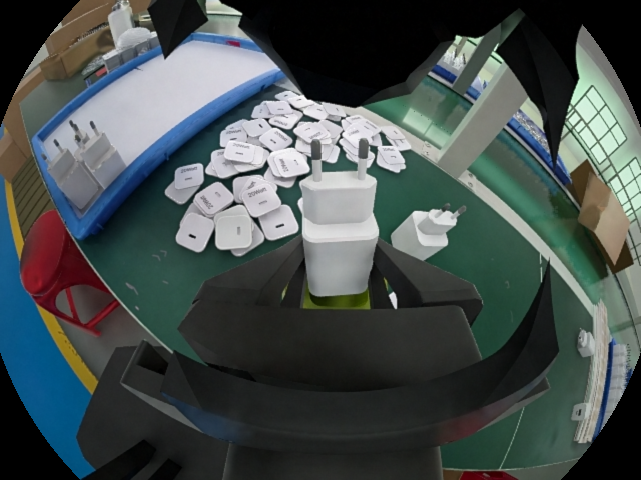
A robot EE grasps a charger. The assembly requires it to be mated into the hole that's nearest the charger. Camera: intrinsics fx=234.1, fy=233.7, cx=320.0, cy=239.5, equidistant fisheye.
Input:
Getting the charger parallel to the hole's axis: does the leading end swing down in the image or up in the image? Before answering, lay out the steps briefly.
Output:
Leading end at [336, 272]
50 mm back along its center line: [338, 203]
If it were straight, that would be at [368, 235]
The difference has a component of 34.9 px up in the image
At about 2.05 px/mm, that's 34.9 / 2.05 = 17.0 mm
Its rear end leans asin(17.0 / 50) = 20° that way, so its leading end points down in the image
Answer: up

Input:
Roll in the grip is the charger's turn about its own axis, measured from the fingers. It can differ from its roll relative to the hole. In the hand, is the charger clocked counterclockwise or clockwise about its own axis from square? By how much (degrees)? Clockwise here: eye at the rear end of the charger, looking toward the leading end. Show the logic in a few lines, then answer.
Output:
Across its leading end, its midline runs from [308, 273] to [363, 270]
Square in the fingers, that would run from [308, 271] to [364, 272]
So it's rolled about 6° counterclockwise
Answer: counterclockwise, 6°

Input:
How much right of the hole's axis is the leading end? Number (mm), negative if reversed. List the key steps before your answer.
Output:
Leading end at [336, 272], hole at [339, 277]
Gap along the axis ≈ 11.9 mm
Pushed straight in, it lands at [331, 277]
Its miss has a component of 7.8 px left
Scale that way ≈ 1.51 px/mm
Offset = 7.8 / 1.51 = 5.2 mm
Answer: -5.2

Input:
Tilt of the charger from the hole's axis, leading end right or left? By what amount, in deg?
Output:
right, 12°

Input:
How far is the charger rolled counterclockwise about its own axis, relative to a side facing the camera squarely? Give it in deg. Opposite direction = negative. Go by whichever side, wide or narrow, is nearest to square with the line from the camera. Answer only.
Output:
7

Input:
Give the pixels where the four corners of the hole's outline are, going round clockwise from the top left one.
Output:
[311, 248], [365, 253], [368, 307], [309, 305]

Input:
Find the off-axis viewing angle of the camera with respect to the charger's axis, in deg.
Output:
37°

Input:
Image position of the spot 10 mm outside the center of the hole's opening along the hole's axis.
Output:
[343, 273]

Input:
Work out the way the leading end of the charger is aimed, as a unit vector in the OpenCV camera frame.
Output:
[0.03, 0.71, 0.71]

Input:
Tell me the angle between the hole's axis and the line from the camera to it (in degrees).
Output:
22°
